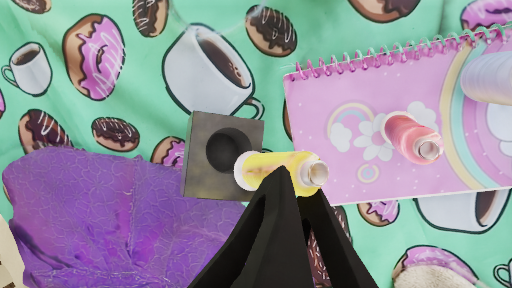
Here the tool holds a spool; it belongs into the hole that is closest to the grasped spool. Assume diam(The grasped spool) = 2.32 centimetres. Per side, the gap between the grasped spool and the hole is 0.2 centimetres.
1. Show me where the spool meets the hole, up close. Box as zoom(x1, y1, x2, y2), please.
zoom(150, 60, 360, 270)
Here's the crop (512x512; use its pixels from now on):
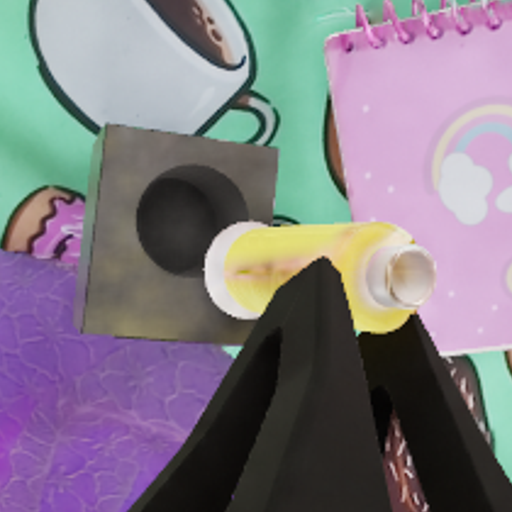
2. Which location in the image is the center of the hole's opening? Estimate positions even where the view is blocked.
(193, 220)
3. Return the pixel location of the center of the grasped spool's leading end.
(248, 269)
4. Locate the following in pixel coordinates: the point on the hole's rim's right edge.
(249, 221)
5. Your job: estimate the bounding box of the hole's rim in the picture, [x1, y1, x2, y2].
[135, 164, 249, 277]
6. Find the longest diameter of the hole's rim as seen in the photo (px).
114 px
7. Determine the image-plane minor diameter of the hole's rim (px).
112 px
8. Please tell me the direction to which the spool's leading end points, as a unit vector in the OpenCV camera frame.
[-0.44, 0.05, 0.90]
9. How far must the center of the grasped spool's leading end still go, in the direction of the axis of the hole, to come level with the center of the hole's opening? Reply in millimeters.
Unclear from nearly end-on: roughly 0 to 19 mm. A look from the side would help.
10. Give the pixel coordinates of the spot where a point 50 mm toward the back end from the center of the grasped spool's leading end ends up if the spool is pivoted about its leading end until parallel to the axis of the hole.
(324, 274)
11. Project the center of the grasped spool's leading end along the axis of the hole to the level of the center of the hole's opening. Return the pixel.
(244, 269)
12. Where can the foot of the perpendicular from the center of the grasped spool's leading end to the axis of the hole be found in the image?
(196, 220)
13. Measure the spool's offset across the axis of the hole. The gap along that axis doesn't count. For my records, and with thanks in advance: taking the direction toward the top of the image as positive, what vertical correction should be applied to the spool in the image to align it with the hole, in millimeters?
+11.6 mm
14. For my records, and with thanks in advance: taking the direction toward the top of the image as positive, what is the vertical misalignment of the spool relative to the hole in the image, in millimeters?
-11.6 mm
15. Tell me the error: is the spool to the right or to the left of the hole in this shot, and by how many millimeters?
To the right, 12.5 millimeters
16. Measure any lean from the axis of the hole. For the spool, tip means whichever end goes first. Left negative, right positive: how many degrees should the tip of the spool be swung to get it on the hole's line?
10°
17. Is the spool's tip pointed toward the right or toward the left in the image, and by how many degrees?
Toward the left, 10°
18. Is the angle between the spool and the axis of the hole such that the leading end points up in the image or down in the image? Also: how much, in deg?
0°
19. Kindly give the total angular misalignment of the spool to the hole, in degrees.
10°
